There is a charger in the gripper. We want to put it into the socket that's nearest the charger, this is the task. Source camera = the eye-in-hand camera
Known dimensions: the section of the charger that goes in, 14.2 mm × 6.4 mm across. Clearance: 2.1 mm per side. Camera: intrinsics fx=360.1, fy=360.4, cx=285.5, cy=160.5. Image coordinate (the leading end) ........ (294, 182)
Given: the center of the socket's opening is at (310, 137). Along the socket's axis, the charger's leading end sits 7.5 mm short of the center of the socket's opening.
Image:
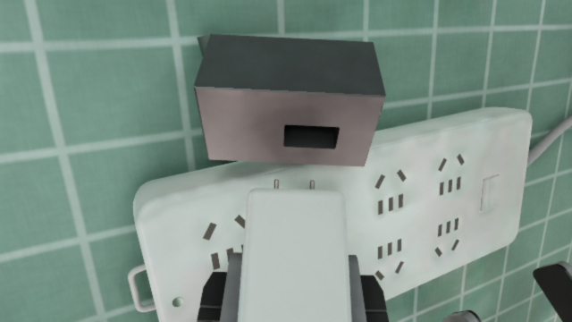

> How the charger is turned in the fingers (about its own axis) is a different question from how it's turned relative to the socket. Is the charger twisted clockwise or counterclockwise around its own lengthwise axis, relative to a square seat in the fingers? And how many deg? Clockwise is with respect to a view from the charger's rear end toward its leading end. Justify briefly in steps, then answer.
Across its leading end, its midline runs from (274, 182) to (313, 183)
Square in the fingers, that would run from (274, 182) to (313, 183)
So it's rolled about 0°
Answer: 0°
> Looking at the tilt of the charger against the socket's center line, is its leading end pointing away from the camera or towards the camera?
towards
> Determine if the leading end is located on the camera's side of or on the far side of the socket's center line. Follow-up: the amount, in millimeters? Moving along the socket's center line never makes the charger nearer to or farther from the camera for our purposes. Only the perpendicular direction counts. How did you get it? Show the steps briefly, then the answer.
Leading end at (294, 182), socket at (310, 137)
Gap along the axis ≈ 7.5 mm
Pushed straight in, it lands at (294, 166)
Its miss has a component of 29.6 px away from the camera
Scale that way ≈ 1.89 px/mm
Offset = 29.6 / 1.89 = 15.7 mm
Answer: far side, 15.7 mm
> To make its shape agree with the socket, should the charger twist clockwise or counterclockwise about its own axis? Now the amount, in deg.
clockwise, 1°
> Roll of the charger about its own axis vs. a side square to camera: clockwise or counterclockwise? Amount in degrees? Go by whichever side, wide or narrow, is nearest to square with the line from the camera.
clockwise, 1°
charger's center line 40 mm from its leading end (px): (292, 300)
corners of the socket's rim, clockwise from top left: (284, 124), (339, 127), (335, 149), (283, 146)
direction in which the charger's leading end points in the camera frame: [0.02, -0.90, 0.44]
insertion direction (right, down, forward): [0.03, -0.75, 0.66]
